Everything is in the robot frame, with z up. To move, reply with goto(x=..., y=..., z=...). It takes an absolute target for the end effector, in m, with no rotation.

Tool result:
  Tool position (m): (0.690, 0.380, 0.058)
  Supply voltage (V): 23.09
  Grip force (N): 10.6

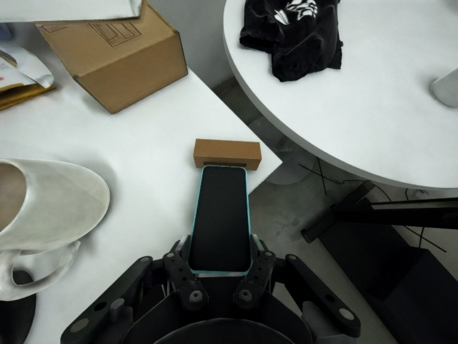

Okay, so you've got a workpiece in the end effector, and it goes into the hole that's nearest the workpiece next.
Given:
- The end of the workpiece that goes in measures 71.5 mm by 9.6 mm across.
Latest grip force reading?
10.6 N

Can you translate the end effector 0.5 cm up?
goto(x=0.690, y=0.380, z=0.063)
